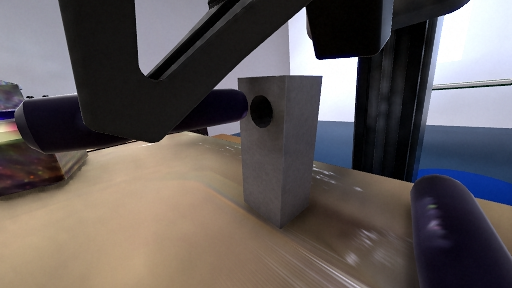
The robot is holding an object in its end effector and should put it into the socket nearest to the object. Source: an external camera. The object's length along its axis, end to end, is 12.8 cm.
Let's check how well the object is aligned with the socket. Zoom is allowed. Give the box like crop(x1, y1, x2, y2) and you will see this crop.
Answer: crop(160, 30, 310, 180)
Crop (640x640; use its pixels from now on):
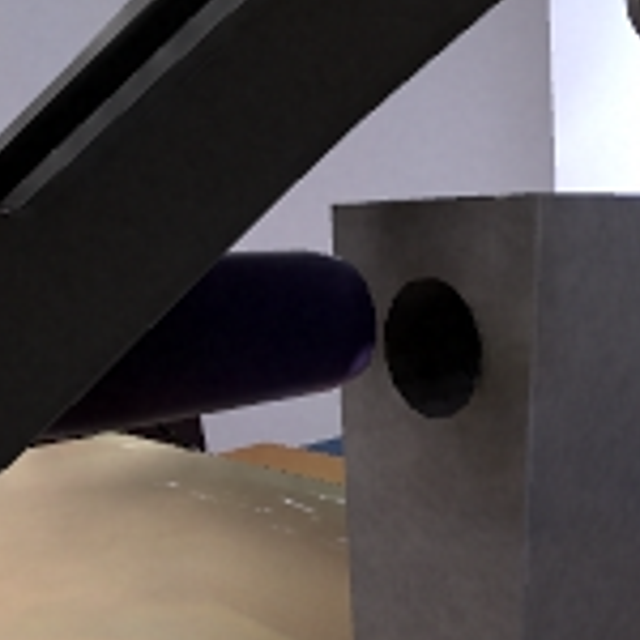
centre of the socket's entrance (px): (429, 349)
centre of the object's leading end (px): (347, 318)
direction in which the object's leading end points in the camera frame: [0.74, -0.25, 0.62]
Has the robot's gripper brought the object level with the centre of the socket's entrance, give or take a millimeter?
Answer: no
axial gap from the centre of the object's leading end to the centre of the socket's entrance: 11.4 mm
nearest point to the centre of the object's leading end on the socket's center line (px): (346, 364)
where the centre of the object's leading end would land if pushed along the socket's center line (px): (433, 307)
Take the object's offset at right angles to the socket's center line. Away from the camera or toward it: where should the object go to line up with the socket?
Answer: Away from it
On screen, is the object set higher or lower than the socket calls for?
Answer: higher
